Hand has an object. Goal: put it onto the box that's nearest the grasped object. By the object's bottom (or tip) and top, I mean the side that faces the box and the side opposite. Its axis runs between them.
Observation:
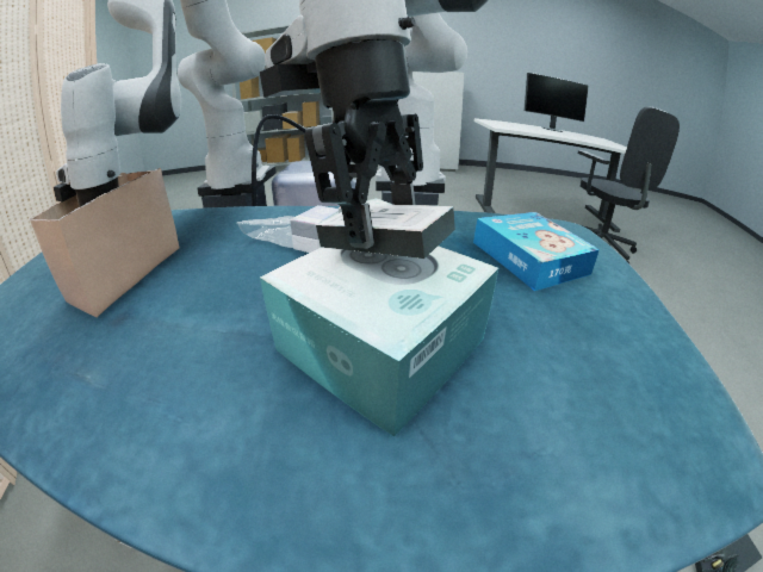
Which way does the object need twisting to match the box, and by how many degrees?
Clockwise, 8°
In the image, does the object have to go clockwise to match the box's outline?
Yes.
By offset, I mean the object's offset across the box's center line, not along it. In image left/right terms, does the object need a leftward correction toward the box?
Yes
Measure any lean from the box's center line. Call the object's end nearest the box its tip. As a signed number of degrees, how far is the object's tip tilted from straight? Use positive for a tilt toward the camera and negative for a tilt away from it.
+6°
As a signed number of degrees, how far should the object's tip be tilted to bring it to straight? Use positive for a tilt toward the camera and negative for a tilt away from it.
-6°
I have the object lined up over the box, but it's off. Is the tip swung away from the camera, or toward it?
Toward the camera.
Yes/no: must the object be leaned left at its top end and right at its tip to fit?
no
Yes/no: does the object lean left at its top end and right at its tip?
yes
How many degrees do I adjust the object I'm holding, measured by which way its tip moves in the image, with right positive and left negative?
-8°
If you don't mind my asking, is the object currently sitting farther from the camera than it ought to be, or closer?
farther
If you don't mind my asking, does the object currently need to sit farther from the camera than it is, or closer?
closer
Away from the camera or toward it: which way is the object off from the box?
away
